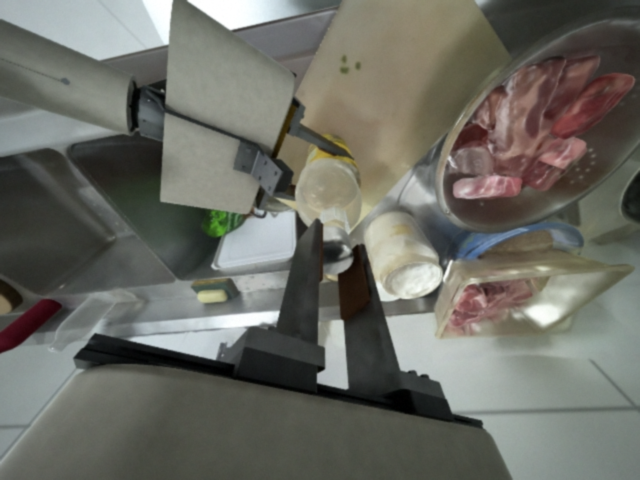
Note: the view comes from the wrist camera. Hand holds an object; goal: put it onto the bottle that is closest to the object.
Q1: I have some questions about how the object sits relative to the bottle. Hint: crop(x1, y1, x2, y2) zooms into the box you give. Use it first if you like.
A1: crop(270, 200, 370, 300)
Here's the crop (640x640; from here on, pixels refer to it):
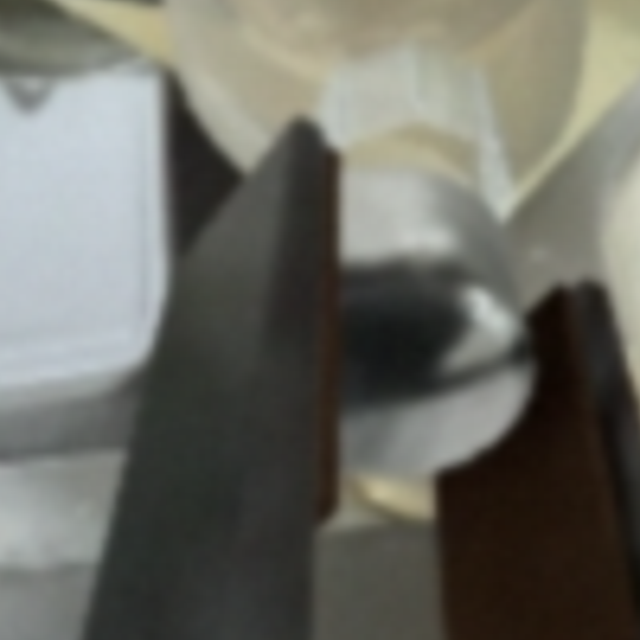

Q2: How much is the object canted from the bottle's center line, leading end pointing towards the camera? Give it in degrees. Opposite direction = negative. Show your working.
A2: If it were straight, the object would be seen about 39° from end-on
It's seen about 39° from end-on
Its rear end leans 39 - 39 = 0°
Final answer: 0

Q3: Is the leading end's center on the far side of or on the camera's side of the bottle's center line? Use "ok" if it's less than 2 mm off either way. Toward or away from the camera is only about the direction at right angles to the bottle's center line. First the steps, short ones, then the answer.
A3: Leading end at (382, 271), bottle at (411, 200)
Gap along the axis ≈ 6.4 mm
Pushed straight on, it lands at (380, 237)
Its miss has a component of 35.3 px away from the camera
Scale that way ≈ 6.76 px/mm
Offset = 35.3 / 6.76 = 5.2 mm
Final answer: Far side
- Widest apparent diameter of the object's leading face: 260 px
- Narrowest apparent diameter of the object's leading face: 201 px
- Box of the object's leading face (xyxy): [253, 164, 512, 366]
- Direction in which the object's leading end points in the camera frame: [-0.01, -0.62, 0.79]
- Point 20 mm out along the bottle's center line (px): (421, 312)
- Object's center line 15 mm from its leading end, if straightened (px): (386, 360)
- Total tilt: 1 deg
